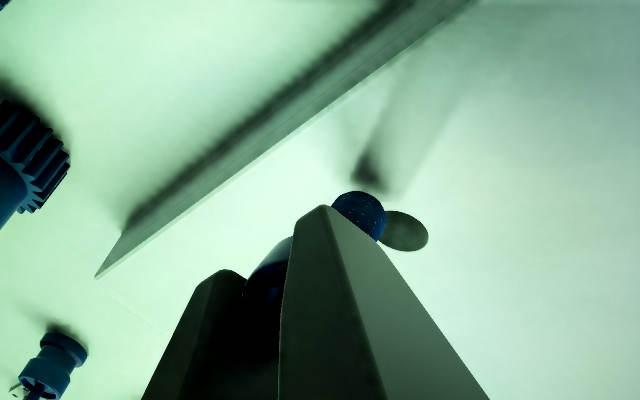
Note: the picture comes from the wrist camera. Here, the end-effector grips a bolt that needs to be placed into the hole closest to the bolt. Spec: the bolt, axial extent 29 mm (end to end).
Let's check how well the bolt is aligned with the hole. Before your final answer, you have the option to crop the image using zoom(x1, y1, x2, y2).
zoom(230, 40, 470, 280)
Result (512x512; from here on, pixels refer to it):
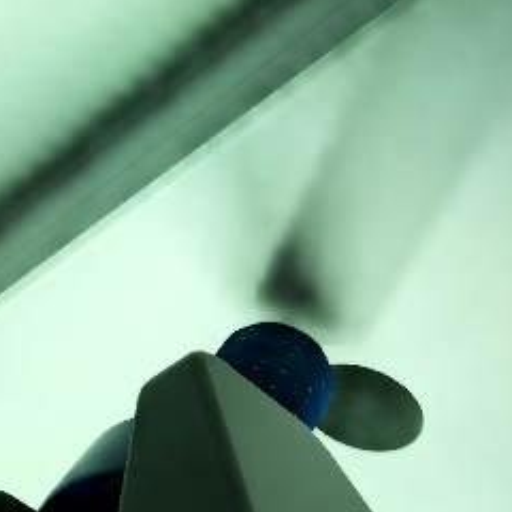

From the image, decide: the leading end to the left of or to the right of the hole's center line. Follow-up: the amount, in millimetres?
6.3 mm left

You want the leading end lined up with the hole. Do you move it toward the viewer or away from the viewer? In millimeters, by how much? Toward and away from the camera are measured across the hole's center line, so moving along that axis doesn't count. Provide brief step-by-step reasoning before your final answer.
Leading end at (274, 375), hole at (359, 409)
Gap along the axis ≈ 3.7 mm
Pushed straight in, it lands at (290, 336)
Its miss has a component of 43.0 px toward the viewer
Scale that way ≈ 9.01 px/mm
Offset = 43.0 / 9.01 = 4.8 mm
=> 4.8 mm away

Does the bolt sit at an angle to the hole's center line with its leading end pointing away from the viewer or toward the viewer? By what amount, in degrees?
25° away

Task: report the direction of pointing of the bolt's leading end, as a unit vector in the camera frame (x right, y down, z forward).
[0.30, -0.36, 0.88]

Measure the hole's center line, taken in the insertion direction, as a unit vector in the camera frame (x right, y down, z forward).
[0.33, -0.71, 0.62]

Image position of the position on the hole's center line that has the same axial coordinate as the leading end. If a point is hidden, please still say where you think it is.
(345, 448)
